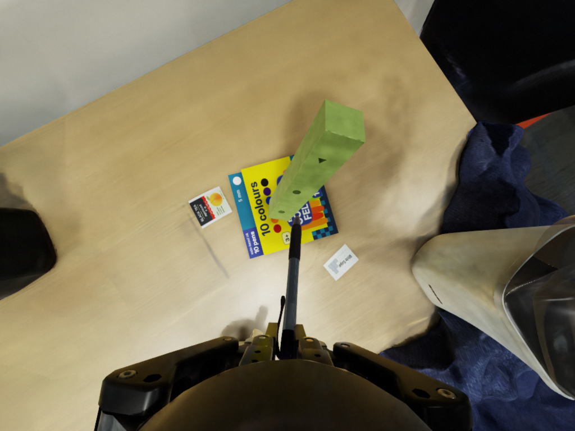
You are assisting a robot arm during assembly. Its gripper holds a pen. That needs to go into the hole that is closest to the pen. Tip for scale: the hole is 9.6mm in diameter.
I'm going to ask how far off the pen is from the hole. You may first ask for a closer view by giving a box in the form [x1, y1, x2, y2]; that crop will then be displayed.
[250, 160, 350, 260]
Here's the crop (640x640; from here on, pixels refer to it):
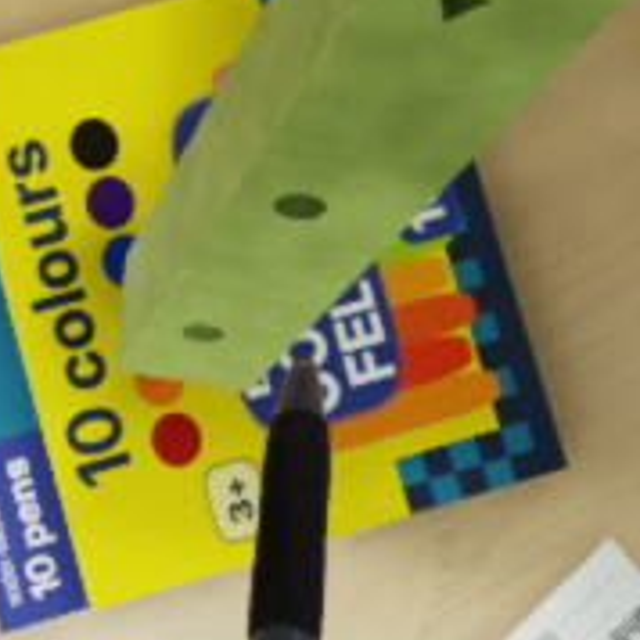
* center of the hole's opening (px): [300, 207]
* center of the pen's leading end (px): [304, 361]
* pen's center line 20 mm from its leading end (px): [296, 457]
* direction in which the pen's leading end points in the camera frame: [0.09, -0.76, 0.64]
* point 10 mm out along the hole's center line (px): [297, 256]
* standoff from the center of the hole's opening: 32 mm
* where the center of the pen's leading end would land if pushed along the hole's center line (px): [312, 192]

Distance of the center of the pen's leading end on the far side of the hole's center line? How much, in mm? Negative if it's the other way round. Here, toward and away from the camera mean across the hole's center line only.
-6

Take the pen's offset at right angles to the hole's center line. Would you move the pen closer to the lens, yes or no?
No

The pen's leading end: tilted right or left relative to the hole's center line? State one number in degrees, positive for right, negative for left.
1

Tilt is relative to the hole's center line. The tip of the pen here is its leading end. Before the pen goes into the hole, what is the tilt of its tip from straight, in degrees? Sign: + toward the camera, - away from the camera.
-18°

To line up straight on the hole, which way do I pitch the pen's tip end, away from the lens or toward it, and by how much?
Toward the lens, 18°
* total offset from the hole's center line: 6 mm
